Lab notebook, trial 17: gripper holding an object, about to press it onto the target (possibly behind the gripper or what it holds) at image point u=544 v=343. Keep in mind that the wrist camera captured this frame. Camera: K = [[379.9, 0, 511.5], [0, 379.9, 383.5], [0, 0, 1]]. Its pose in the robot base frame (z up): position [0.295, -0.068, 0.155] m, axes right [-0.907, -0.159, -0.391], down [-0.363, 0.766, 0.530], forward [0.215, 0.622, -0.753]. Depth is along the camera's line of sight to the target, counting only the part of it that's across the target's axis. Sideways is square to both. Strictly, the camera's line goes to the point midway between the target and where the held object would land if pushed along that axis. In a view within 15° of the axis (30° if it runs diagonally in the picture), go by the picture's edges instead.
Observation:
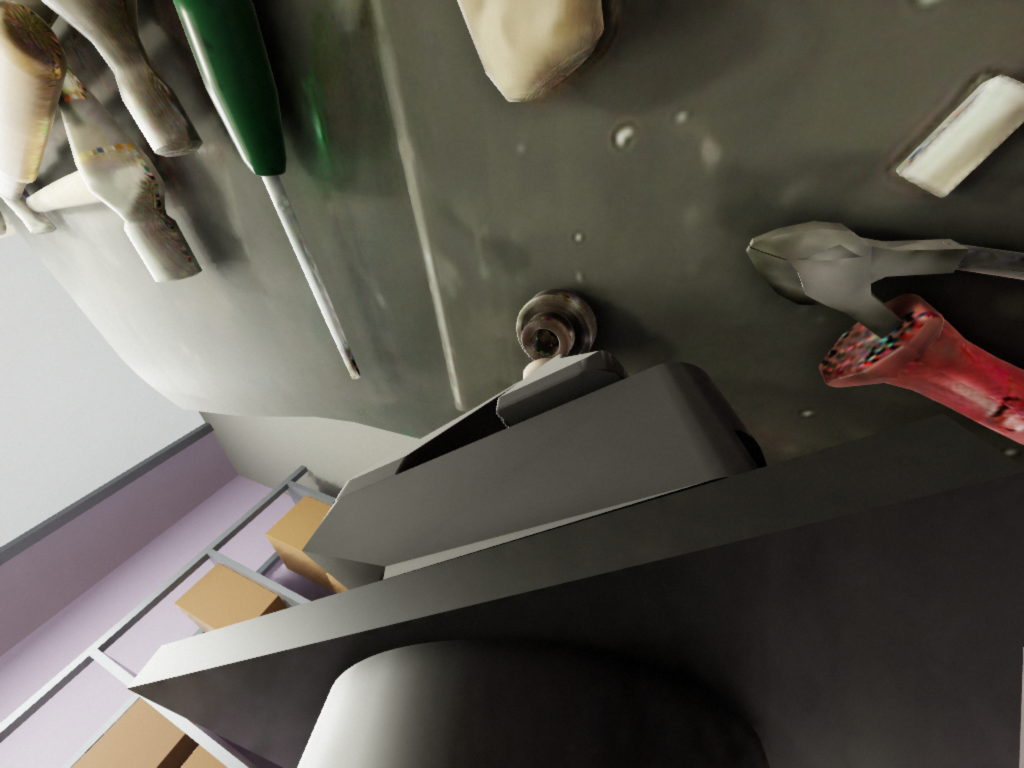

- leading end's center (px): [544, 372]
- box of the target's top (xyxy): [520, 319, 569, 365]
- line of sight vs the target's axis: 33°
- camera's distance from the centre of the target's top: 14.1 cm
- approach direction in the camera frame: [0.39, -0.53, 0.75]
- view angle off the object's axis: 46°
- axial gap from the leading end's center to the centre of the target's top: 5.2 mm
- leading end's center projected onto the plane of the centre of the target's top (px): [548, 365]
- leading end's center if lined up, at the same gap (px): [539, 349]
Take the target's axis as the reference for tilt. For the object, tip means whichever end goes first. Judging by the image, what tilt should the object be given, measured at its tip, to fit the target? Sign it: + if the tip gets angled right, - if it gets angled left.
30°
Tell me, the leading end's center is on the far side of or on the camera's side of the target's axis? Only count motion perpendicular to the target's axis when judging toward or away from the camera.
far side
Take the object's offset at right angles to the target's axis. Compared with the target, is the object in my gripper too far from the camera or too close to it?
It's too far from the camera.
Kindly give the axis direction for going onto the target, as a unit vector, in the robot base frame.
[0.00, 0.00, -1.00]
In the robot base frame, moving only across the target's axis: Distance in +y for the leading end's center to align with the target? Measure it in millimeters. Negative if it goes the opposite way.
-8.4
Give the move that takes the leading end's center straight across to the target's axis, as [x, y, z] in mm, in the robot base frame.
[3.8, -8.4, 0.0]
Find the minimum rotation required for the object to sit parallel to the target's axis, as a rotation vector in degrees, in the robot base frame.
[7, 29, 0]
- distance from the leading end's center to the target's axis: 9.3 mm
